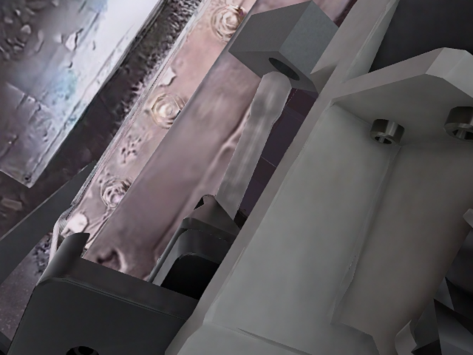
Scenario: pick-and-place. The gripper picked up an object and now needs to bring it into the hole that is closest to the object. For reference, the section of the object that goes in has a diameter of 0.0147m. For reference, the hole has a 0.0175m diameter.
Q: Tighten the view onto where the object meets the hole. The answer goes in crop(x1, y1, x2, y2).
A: crop(170, 40, 320, 190)
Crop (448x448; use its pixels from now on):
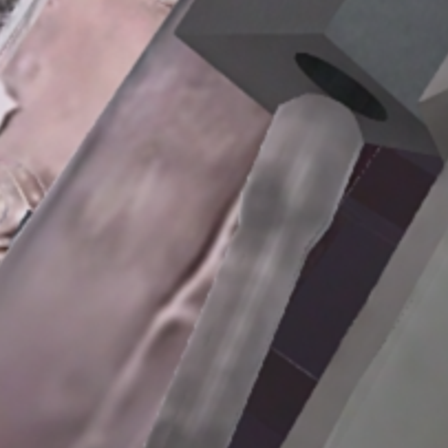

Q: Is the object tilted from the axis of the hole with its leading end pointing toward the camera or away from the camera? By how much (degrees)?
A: 14 deg away

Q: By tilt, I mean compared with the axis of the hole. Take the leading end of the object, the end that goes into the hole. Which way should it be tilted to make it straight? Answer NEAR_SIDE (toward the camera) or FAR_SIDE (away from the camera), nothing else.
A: NEAR_SIDE

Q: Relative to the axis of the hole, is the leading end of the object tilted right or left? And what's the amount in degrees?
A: 11 deg left

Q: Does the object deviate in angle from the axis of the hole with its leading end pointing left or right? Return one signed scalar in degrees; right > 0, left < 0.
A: -11

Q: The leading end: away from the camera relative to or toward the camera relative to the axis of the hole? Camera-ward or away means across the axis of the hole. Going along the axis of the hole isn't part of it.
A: Away

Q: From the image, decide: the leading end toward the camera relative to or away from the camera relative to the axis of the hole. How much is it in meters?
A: 0.0041 m away
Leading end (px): (326, 111)
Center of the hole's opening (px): (340, 87)
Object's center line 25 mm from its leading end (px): (268, 249)
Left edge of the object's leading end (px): (291, 94)
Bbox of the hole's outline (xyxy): [294, 52, 388, 120]
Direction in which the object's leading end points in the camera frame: [0.38, -0.91, 0.15]
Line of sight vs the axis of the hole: 77 deg
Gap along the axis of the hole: 0.0034 m
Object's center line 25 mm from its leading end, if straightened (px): (238, 241)
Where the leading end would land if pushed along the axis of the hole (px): (338, 93)
